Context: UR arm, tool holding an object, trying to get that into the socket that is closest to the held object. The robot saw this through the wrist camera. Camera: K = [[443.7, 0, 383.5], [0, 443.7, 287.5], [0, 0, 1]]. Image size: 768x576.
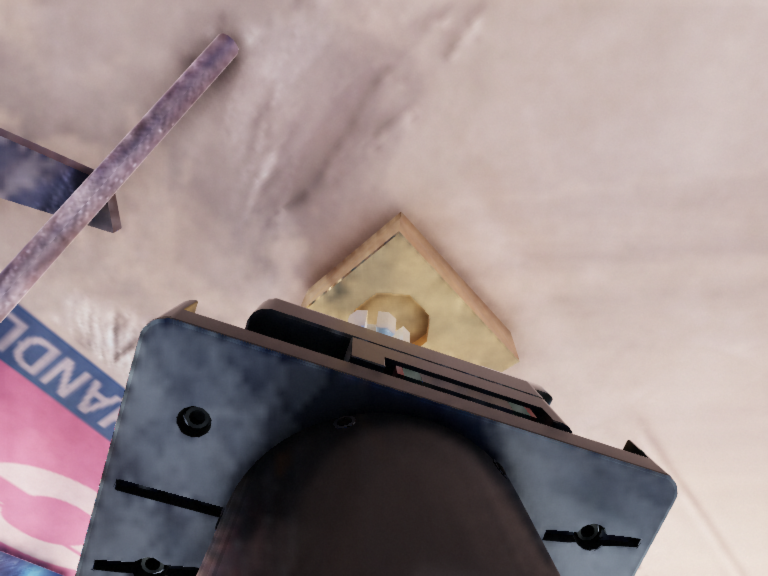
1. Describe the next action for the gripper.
Move the object 7 mm to the right and 8 mm away from the viewer. Then guide it straight in.
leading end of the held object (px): [371, 341]
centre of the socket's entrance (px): [391, 326]
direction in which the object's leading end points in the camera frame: [0.07, -0.48, 0.88]
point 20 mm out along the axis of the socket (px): [388, 351]
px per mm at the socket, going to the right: 2.1
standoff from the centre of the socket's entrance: 25 mm
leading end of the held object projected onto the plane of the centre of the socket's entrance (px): [377, 309]
